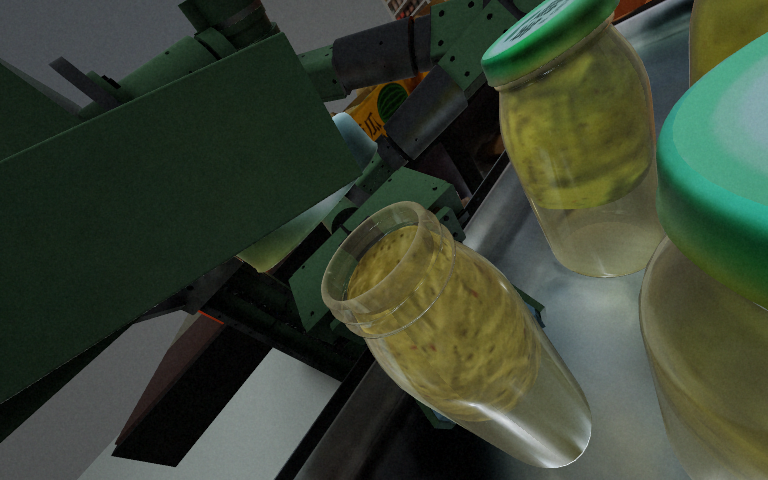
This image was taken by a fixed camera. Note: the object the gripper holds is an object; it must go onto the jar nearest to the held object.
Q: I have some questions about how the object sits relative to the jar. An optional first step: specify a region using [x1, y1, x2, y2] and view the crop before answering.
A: [220, 130, 480, 390]
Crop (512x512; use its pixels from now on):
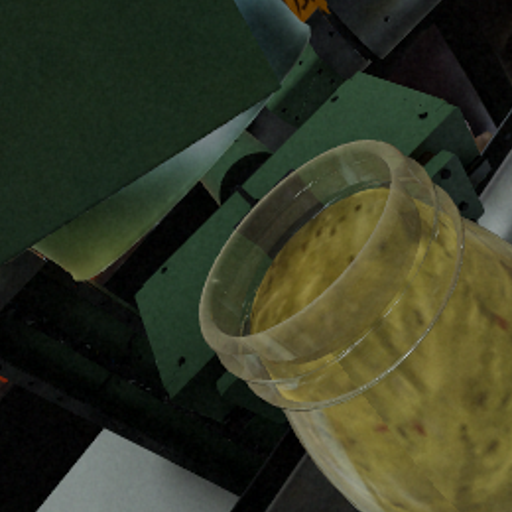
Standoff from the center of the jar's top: 19.3 mm
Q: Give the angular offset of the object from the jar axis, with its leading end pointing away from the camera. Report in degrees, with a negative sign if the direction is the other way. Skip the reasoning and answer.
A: -4.3
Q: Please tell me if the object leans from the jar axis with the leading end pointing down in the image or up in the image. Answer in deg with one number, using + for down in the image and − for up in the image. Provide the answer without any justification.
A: -2.0
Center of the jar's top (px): (290, 231)
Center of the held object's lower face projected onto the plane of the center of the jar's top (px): (274, 224)
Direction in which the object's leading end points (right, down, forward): [0.67, 0.63, 0.39]
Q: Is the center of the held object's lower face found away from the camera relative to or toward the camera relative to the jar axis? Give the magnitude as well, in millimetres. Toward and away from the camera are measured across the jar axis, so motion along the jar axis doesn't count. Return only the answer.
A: 7.1 mm away
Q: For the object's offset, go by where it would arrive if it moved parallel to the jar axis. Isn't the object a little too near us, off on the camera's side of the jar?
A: No
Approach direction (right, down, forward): [0.62, 0.64, 0.45]
